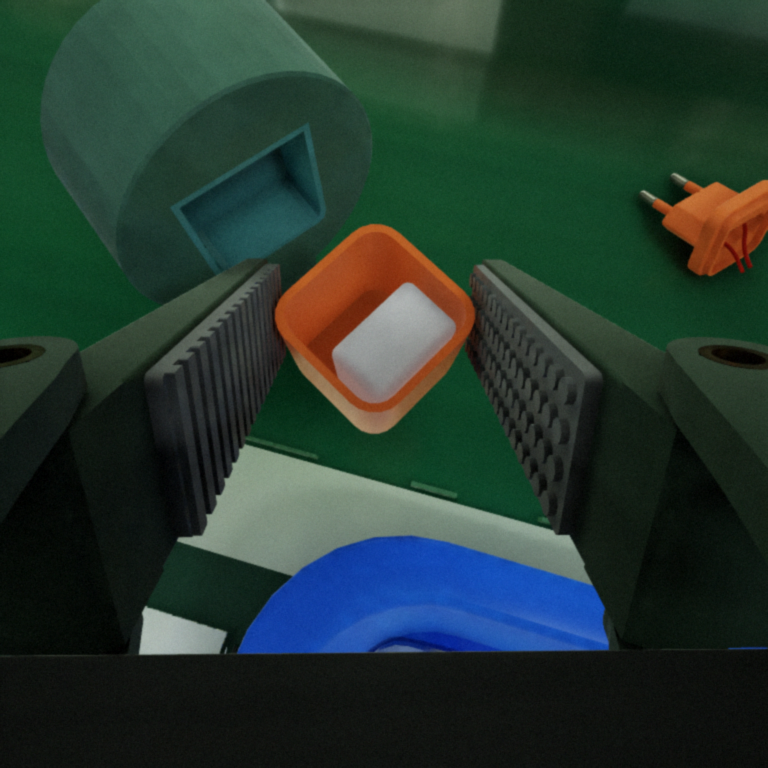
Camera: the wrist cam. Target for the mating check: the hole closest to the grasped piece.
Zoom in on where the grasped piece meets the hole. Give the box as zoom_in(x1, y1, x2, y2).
zoom_in(70, 0, 540, 470)
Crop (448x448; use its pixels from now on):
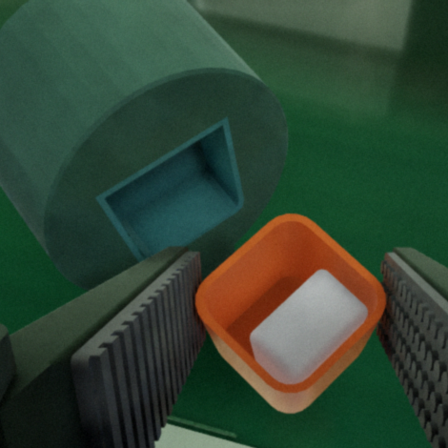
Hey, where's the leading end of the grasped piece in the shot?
(244, 279)
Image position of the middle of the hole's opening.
(181, 202)
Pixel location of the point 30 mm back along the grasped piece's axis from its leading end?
(330, 361)
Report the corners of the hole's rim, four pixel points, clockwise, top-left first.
(104, 198), (222, 125), (240, 206), (148, 266)
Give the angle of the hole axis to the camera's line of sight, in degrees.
54.2 degrees
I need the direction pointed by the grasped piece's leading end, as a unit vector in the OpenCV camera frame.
[-0.71, -0.69, 0.15]
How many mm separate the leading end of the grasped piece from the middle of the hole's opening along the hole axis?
30.5 mm
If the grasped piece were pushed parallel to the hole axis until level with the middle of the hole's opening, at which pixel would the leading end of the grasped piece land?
(177, 196)
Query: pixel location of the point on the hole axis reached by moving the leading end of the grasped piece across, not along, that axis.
(247, 284)
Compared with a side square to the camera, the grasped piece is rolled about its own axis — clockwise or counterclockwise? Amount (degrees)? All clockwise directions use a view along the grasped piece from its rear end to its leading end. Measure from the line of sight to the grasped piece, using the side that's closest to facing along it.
clockwise, 13.5 degrees
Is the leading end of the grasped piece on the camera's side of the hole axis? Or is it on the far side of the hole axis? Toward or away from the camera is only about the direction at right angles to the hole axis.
camera's side
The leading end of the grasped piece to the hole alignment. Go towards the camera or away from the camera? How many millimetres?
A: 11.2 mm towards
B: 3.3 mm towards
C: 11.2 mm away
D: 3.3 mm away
D
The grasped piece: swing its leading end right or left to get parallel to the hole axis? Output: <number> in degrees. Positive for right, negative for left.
7.1
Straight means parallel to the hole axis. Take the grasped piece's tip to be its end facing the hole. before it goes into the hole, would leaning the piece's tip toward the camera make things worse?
yes
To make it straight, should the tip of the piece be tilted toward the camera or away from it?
The tip should be tilted 4.9° away from the camera.
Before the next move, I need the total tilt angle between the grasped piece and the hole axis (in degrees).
8.7 degrees
